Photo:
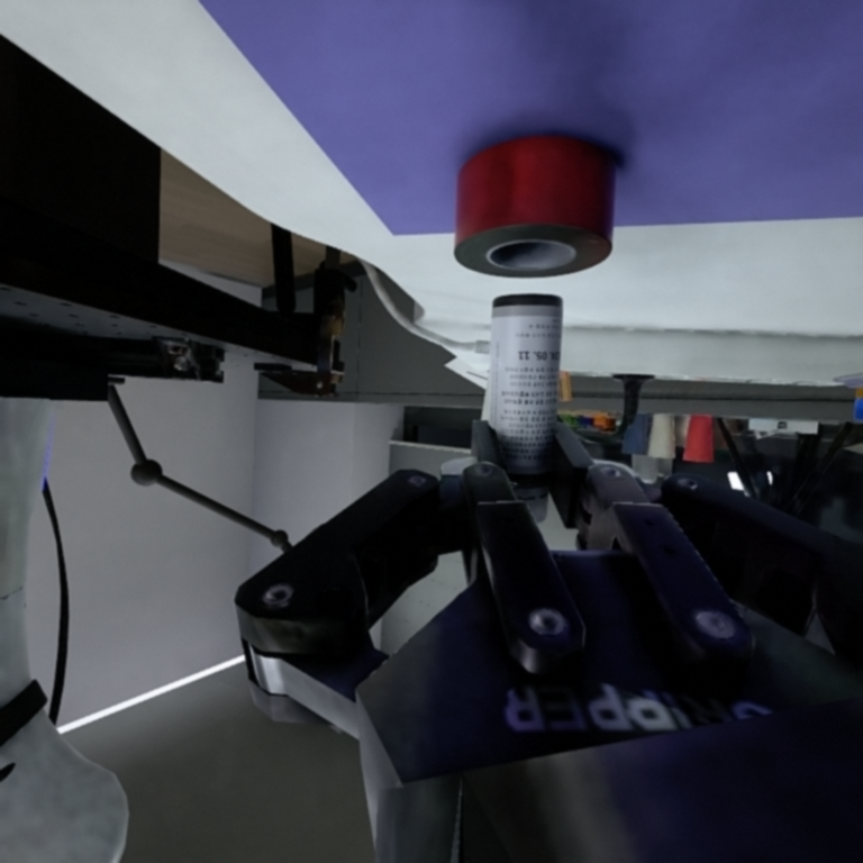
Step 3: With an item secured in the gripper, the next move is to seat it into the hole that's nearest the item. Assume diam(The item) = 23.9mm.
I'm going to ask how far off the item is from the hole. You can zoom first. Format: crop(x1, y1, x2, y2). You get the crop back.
crop(350, 210, 750, 610)
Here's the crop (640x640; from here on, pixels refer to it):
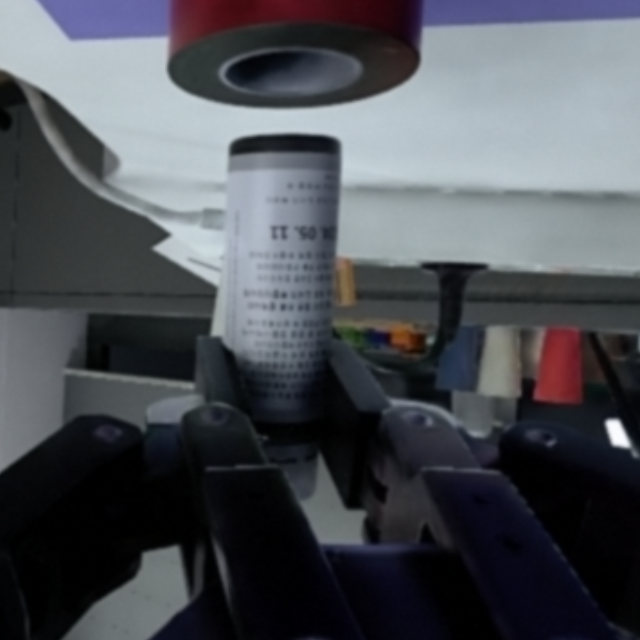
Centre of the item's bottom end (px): (285, 139)
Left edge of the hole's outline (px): (225, 75)
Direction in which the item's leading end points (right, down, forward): [0.01, -0.98, -0.18]
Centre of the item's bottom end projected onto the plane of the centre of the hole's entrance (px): (288, 74)
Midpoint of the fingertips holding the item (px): (268, 378)
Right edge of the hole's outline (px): (355, 73)
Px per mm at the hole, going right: 4.8
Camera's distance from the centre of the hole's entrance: 16.7 cm
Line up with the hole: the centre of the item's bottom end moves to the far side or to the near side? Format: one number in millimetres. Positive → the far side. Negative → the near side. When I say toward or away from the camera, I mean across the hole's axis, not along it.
0
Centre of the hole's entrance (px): (289, 74)
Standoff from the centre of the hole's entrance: 14 mm
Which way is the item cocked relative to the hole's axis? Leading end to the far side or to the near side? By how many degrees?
8° to the near side
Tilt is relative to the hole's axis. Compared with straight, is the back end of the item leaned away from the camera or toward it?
Away from the camera
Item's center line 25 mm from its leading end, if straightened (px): (278, 257)
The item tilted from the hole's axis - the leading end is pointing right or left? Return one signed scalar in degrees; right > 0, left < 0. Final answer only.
-1
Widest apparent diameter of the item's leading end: 113 px
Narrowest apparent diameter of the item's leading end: 13 px
